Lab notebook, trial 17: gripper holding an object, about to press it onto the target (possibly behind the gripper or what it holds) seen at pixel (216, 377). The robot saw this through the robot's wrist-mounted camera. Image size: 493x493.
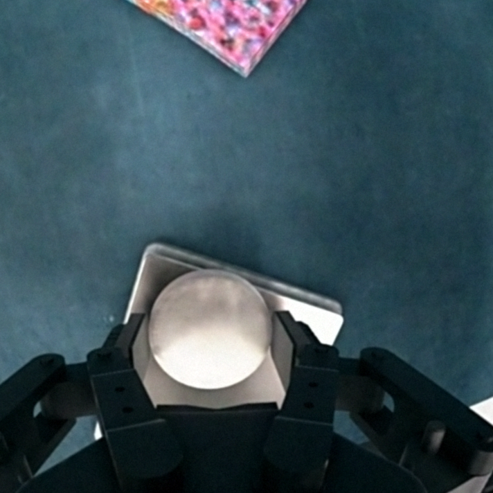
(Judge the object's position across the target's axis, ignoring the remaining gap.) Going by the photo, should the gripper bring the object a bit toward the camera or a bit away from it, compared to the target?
A bit away from the camera, 28.4 mm.
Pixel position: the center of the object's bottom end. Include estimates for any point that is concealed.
(209, 327)
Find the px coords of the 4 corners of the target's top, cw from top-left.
(145, 251), (346, 316), (266, 463), (98, 422)
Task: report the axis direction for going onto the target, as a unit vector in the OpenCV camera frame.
[0.00, -0.26, 0.97]
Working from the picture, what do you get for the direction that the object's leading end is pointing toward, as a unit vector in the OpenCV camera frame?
[0.00, -0.24, 0.97]
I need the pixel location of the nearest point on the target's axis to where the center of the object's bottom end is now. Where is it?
(216, 378)
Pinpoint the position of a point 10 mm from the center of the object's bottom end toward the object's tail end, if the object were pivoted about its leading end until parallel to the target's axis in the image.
(210, 336)
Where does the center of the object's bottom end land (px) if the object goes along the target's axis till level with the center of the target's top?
(209, 326)
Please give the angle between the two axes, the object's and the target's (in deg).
1
